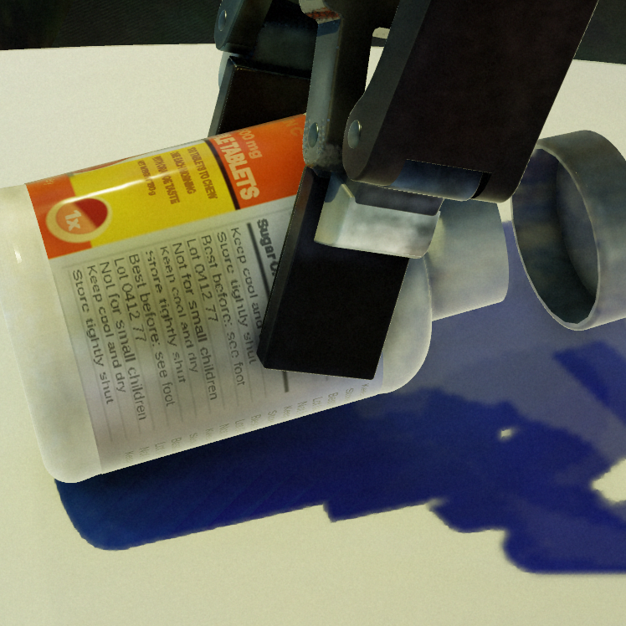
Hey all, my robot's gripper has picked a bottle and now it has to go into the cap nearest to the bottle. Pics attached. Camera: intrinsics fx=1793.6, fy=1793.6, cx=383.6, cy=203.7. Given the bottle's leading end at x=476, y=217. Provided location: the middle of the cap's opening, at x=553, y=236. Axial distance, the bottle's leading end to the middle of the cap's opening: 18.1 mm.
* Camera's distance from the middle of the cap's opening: 36.8 cm
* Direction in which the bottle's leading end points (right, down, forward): [0.95, -0.25, 0.21]
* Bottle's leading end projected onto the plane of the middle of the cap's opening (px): x=556, y=197

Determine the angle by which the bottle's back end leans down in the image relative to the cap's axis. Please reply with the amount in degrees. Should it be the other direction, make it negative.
1.0

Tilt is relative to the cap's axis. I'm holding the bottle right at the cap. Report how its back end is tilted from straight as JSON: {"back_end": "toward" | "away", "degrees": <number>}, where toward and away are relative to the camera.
{"back_end": "away", "degrees": 7.6}

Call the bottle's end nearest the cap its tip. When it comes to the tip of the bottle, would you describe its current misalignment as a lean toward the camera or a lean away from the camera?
Toward

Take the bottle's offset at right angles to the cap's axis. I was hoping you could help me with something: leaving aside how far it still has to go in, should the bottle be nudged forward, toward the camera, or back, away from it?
back

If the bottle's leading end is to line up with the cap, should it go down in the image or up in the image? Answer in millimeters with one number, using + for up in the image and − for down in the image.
-7
